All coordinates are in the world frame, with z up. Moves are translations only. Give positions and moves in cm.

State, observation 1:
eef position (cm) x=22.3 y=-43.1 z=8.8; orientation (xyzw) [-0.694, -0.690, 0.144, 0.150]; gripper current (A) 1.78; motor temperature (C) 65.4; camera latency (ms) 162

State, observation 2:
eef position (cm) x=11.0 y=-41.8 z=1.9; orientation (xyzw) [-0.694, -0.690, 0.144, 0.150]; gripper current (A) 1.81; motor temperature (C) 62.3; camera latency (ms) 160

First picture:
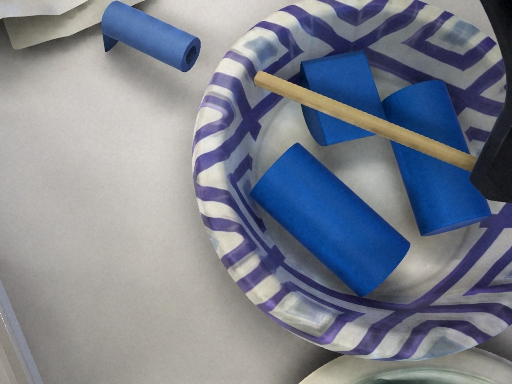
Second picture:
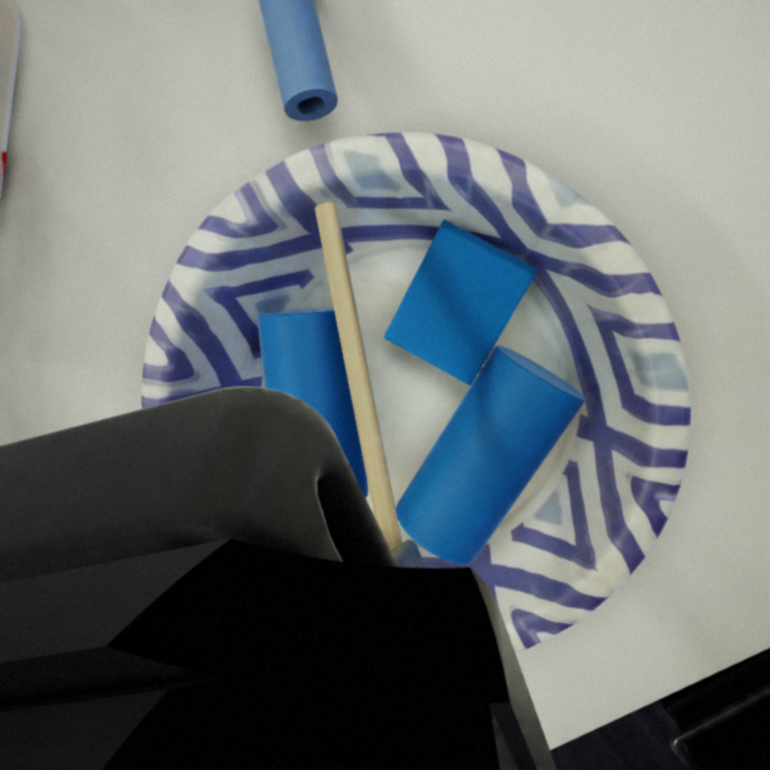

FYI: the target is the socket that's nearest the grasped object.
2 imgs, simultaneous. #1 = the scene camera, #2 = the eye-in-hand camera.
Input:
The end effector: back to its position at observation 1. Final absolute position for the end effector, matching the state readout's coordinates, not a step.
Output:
x=22.3 y=-43.1 z=8.8

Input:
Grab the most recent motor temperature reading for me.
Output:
62.3 C
